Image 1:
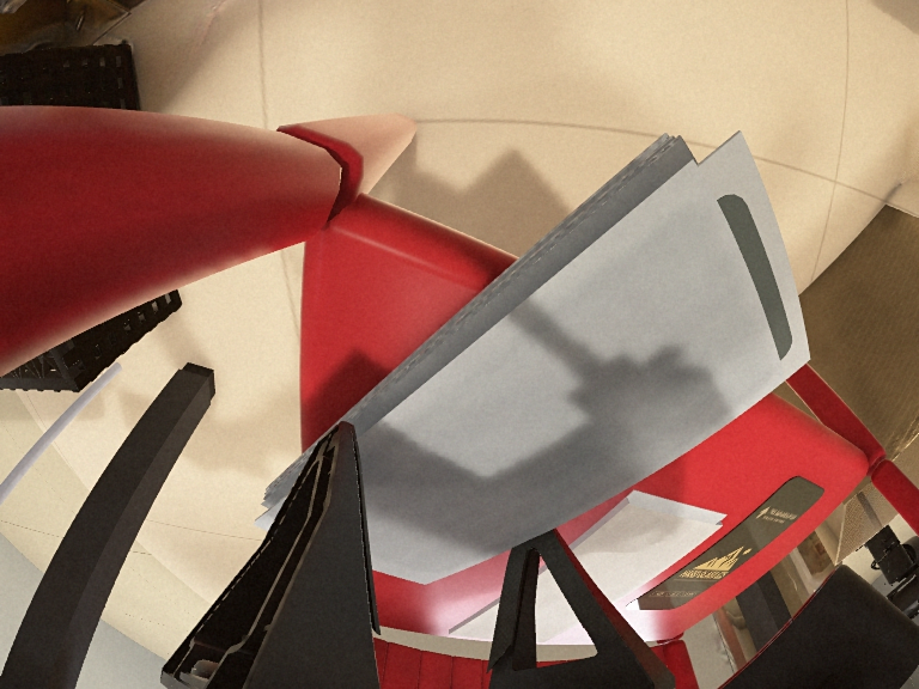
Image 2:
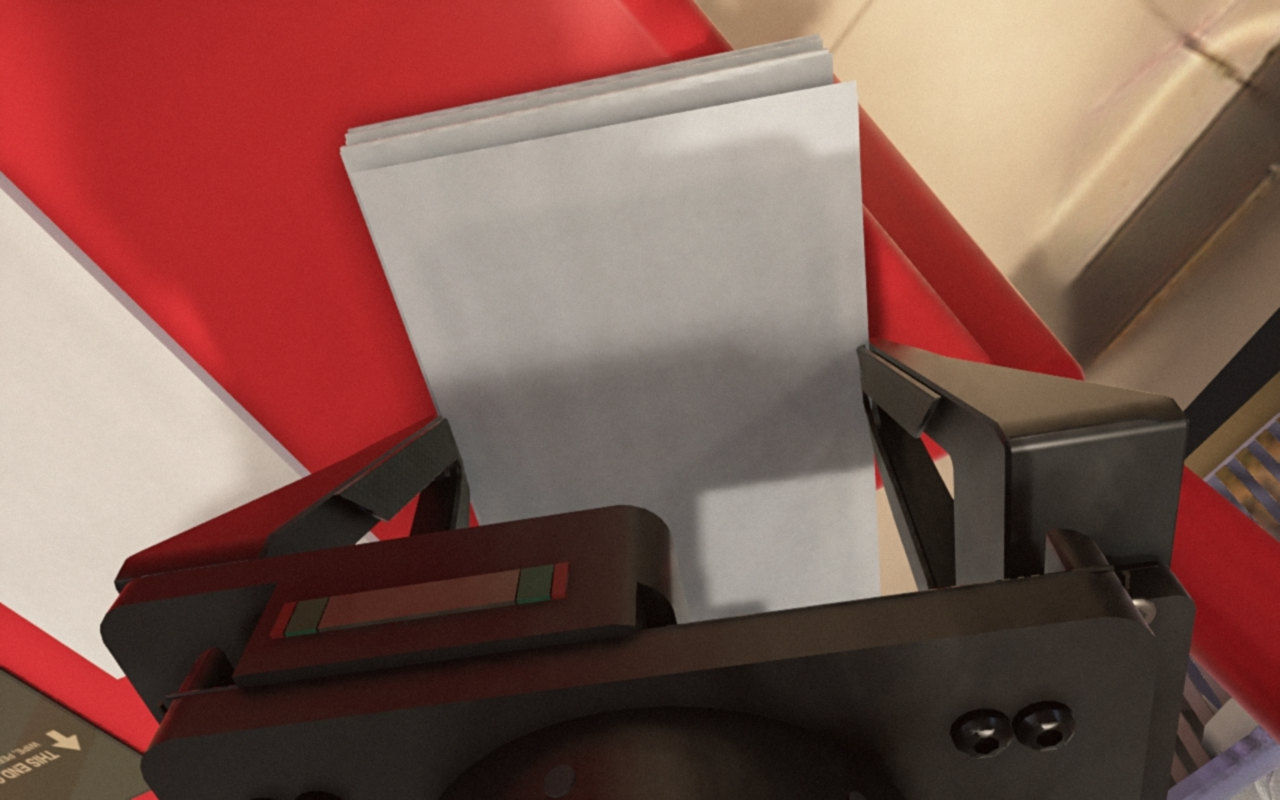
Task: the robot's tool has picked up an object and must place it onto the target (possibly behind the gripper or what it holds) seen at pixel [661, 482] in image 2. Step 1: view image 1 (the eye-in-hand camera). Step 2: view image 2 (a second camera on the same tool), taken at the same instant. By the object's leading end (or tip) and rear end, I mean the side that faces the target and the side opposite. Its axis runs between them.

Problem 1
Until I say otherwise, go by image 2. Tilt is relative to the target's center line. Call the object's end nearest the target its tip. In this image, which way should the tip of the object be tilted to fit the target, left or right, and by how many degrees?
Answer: Left, 6 degrees

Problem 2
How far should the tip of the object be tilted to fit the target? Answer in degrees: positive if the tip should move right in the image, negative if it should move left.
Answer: -6°

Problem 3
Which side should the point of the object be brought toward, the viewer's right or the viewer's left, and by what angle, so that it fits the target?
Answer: The viewer's left, 6°

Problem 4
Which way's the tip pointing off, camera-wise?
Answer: Away from the camera.

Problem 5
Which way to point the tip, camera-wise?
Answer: Toward the camera.

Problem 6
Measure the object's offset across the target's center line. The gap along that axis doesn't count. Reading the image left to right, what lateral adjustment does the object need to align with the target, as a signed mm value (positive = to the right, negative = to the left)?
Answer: -1.6 mm

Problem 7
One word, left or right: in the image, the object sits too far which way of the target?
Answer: right

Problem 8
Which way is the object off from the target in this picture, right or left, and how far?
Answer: Right, 1.6 mm

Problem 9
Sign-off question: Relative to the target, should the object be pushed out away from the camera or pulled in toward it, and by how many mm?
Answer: In toward the camera, 6.0 mm
